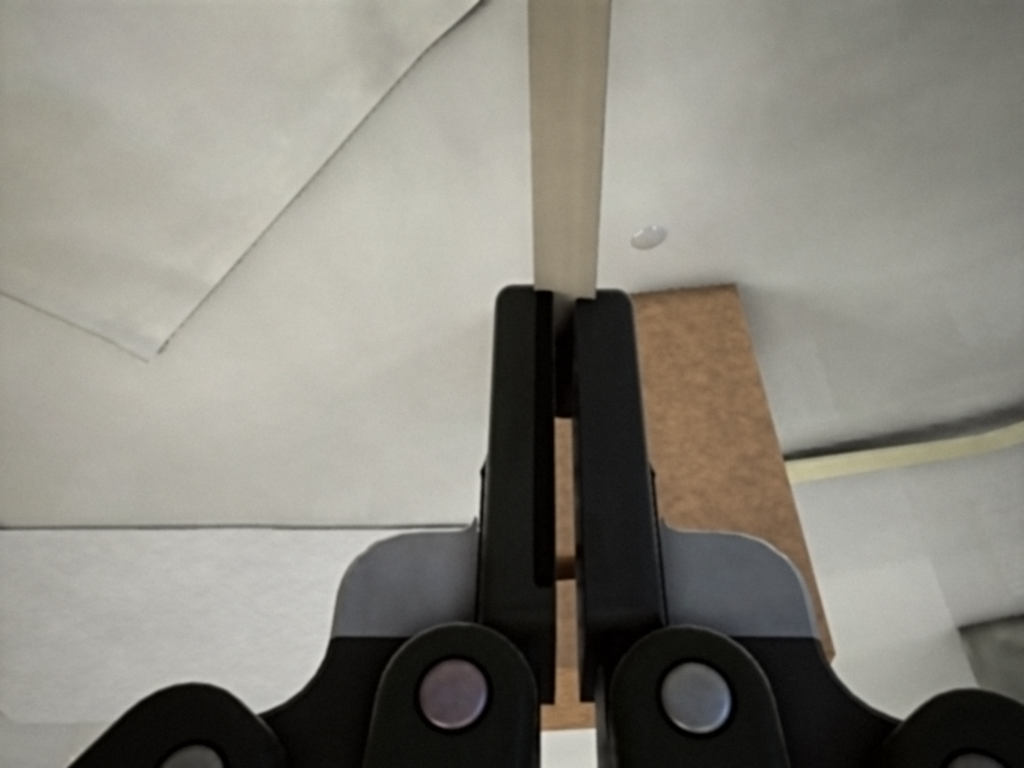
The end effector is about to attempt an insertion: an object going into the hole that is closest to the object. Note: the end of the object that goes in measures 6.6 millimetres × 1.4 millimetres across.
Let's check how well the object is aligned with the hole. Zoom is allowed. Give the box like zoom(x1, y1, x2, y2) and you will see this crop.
zoom(250, 210, 740, 700)
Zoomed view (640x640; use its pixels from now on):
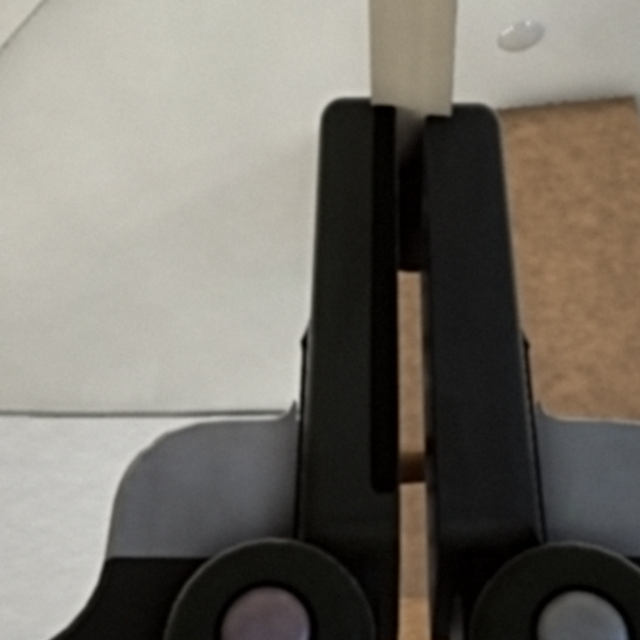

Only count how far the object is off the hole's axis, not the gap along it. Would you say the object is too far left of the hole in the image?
No

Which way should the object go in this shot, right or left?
It should go left.

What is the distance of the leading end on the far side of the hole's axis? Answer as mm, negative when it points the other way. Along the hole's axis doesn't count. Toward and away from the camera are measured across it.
-4

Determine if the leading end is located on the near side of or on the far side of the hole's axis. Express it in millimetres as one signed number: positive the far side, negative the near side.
-4

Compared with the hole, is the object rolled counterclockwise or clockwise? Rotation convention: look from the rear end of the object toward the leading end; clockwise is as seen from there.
Clockwise

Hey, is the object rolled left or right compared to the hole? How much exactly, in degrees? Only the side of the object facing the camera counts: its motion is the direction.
Left, 9°

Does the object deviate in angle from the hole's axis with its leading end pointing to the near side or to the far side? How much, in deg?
Near side, 3°

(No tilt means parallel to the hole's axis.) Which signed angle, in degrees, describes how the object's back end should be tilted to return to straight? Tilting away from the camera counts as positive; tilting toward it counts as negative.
-3°

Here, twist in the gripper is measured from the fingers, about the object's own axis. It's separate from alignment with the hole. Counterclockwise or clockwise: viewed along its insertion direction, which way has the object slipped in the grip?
It has slipped clockwise in the grip.

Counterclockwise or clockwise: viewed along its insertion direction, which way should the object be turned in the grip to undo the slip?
It should be turned counterclockwise in the grip.

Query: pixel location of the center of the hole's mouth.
[423, 463]

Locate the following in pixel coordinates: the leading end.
[408, 268]

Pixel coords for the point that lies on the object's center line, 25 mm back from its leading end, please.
[412, 67]

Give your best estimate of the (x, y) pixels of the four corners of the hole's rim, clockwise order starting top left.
[382, 447], [462, 441], [466, 479], [384, 485]

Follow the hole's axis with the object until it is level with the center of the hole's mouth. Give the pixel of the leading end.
[434, 491]

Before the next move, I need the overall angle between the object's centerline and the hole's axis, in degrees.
6°
